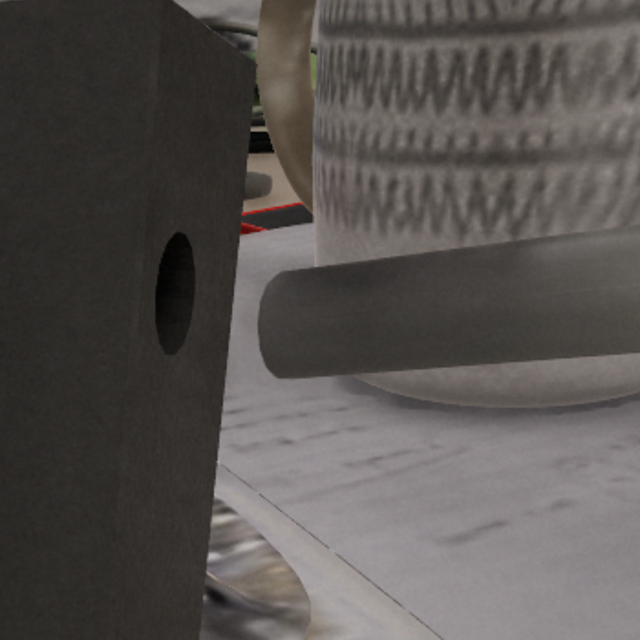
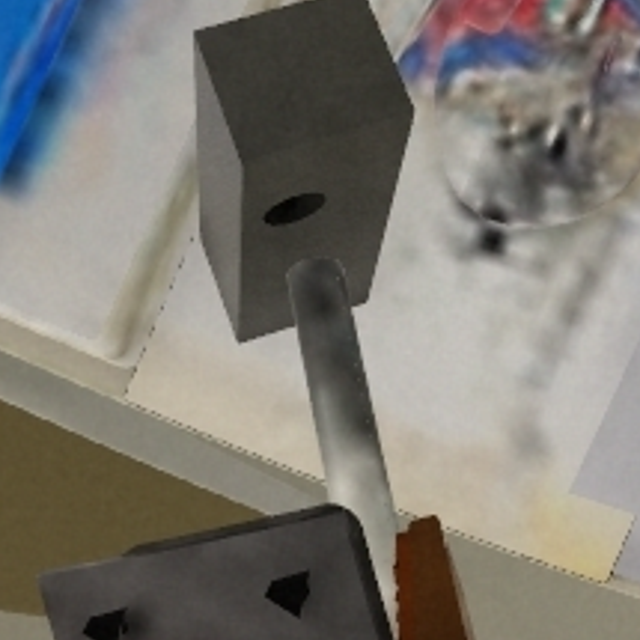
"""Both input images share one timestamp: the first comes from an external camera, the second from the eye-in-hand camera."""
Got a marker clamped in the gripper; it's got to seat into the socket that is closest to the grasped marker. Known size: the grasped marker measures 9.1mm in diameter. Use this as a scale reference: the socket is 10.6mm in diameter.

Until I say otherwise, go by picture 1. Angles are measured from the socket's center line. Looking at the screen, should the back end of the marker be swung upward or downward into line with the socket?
downward

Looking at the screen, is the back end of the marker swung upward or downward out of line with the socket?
upward

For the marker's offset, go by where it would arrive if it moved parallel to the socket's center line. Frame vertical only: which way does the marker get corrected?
Toward the top

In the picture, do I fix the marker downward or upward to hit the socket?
Fix it upward in the picture.

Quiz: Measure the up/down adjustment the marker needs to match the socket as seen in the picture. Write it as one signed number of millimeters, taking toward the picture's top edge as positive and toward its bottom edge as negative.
+2.5 mm

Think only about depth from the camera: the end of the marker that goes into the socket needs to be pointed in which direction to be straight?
Toward the camera
